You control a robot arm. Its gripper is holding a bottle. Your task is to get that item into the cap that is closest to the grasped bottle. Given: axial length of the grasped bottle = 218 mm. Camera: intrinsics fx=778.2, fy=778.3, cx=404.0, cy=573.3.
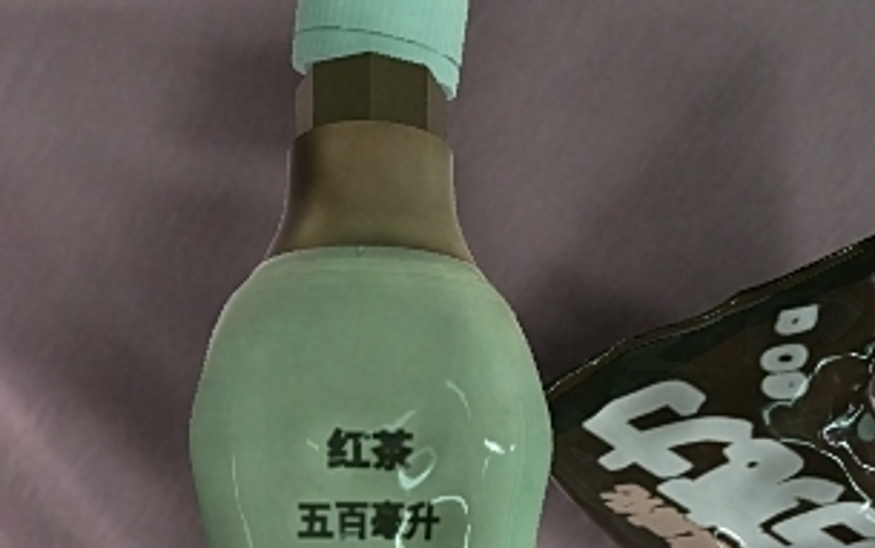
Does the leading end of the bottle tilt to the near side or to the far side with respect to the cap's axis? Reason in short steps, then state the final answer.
If it were straight, the bottle would be seen about 80° from end-on
It's seen about 65° from end-on
Its rear end leans 80 - 65 = 15° to the near side, so its leading end points to the far side
Answer: far side
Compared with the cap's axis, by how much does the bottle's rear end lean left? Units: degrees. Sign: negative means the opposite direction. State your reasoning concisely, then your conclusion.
Leading end at (371, 92)
50 mm back along its center line: (369, 390)
If it were straight, that would be at (335, 386)
The difference has a component of 32.4 px right
At about 5.4 px/mm, that's 32.4 / 5.4 = 6.0 mm
Its rear end leans asin(6.0 / 50) = 7° that way, so its leading end points left
Answer: -7
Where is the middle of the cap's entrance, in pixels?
(374, 81)
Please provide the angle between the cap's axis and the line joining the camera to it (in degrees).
80
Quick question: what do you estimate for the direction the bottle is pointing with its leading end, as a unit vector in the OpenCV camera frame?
[0.01, -0.99, -0.11]
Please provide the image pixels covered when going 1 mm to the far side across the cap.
1.1
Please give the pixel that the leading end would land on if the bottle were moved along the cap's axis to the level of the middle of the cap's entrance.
(375, 60)
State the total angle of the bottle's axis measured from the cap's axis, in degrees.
17
